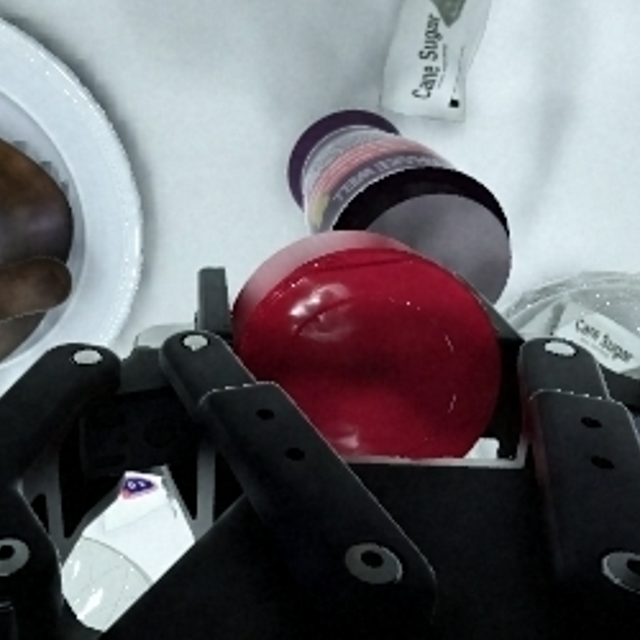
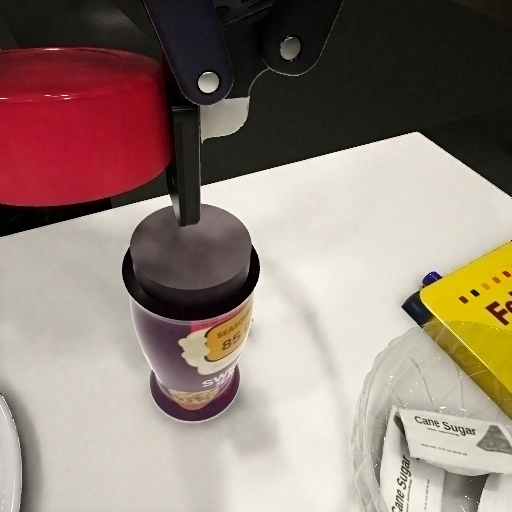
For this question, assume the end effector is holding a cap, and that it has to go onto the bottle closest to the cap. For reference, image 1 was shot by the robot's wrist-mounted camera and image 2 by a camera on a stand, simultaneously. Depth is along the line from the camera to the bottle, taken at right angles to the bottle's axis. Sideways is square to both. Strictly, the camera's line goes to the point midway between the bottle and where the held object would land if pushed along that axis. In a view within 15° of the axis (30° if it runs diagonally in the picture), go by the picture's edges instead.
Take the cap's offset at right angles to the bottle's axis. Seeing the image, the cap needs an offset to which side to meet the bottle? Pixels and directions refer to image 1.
The right

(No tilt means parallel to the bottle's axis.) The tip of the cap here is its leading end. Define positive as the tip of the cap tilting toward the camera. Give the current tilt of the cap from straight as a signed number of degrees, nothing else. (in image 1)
-9

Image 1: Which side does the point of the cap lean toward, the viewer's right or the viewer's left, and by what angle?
The viewer's left, 6°
